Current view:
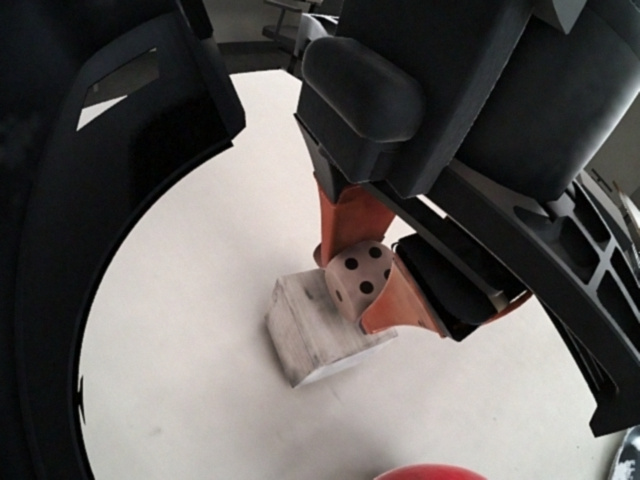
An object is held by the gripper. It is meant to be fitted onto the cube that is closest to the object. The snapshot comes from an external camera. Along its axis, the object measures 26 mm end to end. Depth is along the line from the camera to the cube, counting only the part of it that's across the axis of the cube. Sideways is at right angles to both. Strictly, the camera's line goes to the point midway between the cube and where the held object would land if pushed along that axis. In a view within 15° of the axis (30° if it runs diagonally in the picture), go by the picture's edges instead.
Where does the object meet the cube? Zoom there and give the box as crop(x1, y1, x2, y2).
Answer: crop(230, 220, 460, 450)
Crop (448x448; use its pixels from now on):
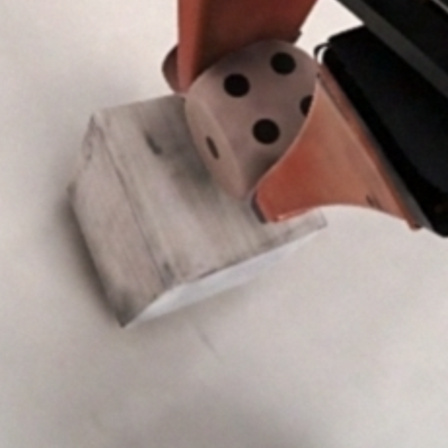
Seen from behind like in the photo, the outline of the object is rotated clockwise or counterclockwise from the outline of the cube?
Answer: counterclockwise
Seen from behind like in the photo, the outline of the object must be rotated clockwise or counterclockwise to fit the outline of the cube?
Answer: clockwise
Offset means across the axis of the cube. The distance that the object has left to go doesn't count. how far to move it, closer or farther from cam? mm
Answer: closer, 6.9 mm
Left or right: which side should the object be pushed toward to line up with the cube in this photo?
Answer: left
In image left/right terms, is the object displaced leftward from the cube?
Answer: No
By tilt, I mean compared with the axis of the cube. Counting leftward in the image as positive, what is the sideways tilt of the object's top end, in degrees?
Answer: 7°
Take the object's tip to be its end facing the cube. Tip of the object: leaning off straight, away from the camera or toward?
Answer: Away
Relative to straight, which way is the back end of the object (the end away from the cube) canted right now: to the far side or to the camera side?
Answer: Camera side
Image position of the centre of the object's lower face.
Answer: (253, 144)
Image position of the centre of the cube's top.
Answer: (213, 170)
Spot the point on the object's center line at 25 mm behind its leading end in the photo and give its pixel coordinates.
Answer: (273, 99)
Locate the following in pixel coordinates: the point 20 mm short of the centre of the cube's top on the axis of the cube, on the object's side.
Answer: (244, 131)
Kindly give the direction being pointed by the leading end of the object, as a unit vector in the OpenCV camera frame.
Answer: [-0.05, 0.53, 0.84]
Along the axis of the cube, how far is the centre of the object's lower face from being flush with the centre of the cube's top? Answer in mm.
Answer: 9.3 mm
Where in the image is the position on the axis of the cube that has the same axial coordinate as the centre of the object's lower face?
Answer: (227, 153)
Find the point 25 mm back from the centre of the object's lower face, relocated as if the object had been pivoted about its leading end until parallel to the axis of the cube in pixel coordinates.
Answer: (299, 88)
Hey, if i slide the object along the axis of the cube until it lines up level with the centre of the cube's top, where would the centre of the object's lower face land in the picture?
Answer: (239, 162)
